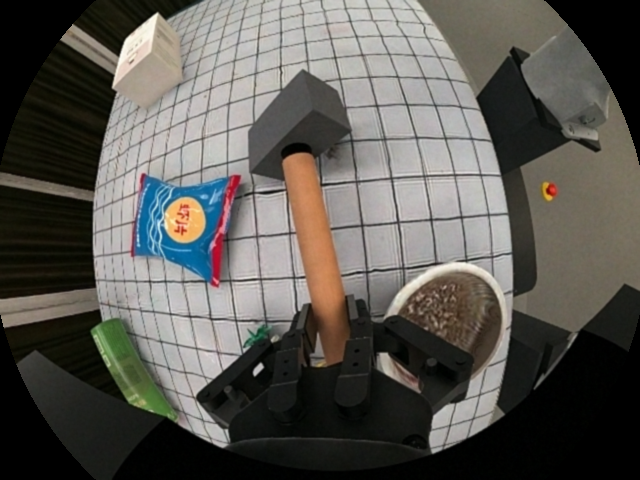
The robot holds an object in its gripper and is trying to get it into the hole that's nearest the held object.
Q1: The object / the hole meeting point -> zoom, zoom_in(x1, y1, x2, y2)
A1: zoom_in(230, 110, 380, 260)
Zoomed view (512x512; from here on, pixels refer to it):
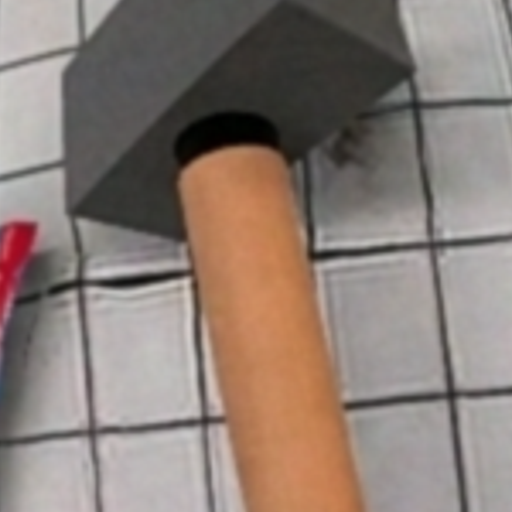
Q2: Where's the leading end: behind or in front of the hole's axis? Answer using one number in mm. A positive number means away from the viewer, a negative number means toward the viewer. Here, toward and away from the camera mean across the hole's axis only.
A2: -2.2
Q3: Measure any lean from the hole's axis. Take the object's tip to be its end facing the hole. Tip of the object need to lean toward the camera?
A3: No
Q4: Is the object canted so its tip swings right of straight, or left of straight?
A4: Left
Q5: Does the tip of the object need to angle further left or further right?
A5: Further right
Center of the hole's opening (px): (226, 145)
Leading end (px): (231, 171)
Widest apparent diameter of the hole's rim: 108 px
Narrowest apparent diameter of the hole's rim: 64 px
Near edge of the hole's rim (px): (221, 112)
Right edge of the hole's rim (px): (279, 136)
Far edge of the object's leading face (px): (234, 193)
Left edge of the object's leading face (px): (178, 182)
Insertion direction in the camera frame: [-0.18, -0.95, 0.25]
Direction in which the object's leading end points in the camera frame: [-0.22, -0.97, 0.10]
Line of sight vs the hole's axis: 53°
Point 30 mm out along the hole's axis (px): (243, 245)
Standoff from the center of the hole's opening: 9.9 mm
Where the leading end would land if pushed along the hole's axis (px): (226, 140)
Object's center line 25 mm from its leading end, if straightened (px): (246, 258)
